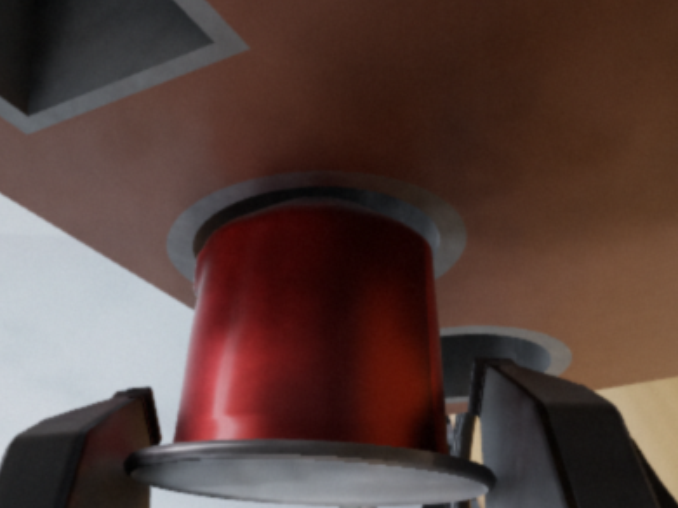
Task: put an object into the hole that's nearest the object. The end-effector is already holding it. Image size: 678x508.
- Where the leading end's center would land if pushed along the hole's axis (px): [320, 202]
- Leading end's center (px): [320, 218]
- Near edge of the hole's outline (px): [314, 186]
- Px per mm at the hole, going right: 8.7
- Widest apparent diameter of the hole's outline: 246 px
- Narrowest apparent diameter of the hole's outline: 113 px
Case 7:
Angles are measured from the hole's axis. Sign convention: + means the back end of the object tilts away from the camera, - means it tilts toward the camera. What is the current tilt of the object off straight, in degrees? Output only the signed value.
+6
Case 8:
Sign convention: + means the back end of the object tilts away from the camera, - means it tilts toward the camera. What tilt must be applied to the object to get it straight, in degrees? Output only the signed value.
-6
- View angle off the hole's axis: 64°
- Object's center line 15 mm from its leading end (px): [314, 358]
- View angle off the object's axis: 68°
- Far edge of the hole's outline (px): [317, 300]
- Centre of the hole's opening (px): [316, 250]
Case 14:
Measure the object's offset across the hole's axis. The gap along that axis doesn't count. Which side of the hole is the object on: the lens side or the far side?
the lens side
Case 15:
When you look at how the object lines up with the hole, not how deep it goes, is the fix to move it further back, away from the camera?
Yes
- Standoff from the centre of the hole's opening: 2 mm
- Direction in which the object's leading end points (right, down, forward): [0.05, -0.99, 0.13]
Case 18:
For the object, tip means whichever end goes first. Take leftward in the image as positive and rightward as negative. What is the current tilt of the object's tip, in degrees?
-4°
